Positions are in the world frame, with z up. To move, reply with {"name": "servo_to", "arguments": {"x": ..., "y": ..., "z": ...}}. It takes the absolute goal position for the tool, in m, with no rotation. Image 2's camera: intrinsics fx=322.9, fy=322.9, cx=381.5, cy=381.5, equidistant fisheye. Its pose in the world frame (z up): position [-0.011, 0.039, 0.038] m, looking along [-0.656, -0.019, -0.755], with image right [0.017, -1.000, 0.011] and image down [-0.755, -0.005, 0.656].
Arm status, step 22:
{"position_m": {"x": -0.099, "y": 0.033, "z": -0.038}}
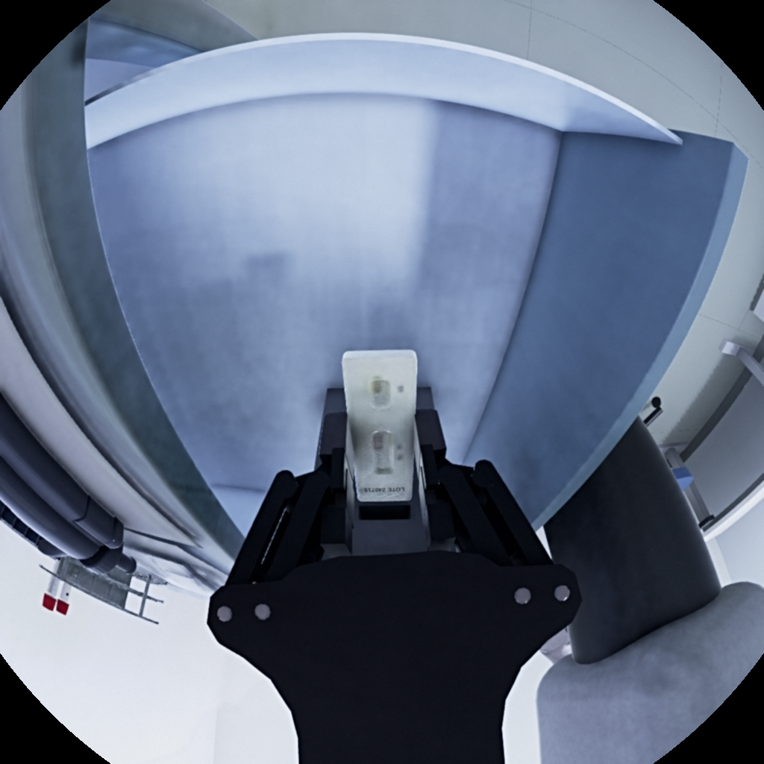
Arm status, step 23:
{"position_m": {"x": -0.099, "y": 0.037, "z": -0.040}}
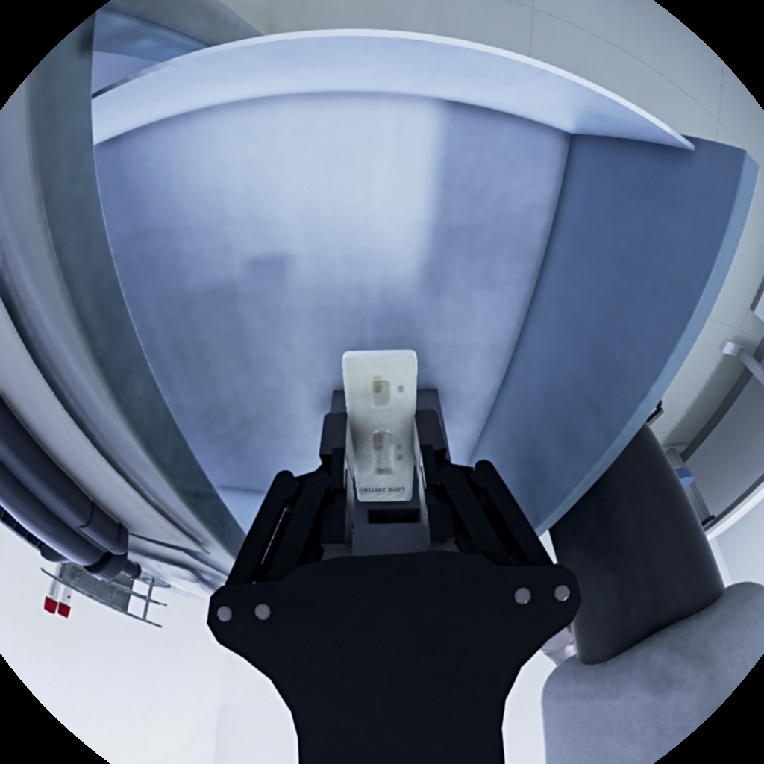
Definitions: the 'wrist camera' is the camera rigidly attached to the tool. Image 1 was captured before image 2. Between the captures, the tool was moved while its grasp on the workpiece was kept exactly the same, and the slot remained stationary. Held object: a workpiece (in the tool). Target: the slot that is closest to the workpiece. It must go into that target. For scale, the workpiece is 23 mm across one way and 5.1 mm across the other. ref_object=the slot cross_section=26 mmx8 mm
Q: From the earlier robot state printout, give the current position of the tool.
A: {"x": -0.099, "y": 0.037, "z": -0.040}
